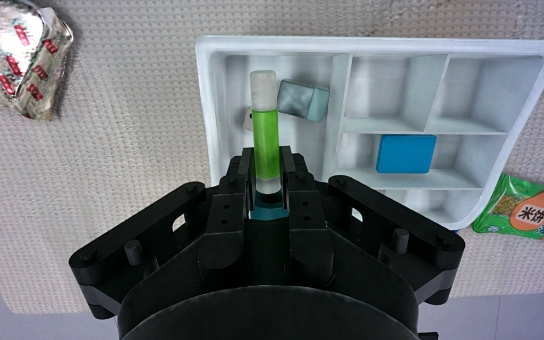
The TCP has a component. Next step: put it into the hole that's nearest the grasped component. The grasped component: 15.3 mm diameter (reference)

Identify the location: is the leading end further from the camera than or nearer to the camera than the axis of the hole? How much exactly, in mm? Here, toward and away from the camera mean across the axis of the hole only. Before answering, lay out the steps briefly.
Leading end at x=268, y=188, hole at x=271, y=196
Gap along the axis ≈ 8.4 mm
Pushed straight in, it lands at x=269, y=200
Its miss has a component of 3.0 px nearer to the camera
Scale that way ≈ 0.76 px/mm
Offset = 3.0 / 0.76 = 3.9 mm
Final answer: nearer, 3.9 mm
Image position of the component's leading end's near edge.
x=268, y=194
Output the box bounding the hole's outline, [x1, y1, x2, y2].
[258, 190, 285, 203]
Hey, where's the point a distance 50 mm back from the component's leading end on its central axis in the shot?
x=264, y=108
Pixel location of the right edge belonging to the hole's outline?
x=285, y=196
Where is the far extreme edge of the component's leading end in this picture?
x=268, y=182
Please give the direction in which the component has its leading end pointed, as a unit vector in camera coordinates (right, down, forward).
[0.04, 0.91, 0.41]
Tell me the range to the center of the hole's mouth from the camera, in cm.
19.3 cm
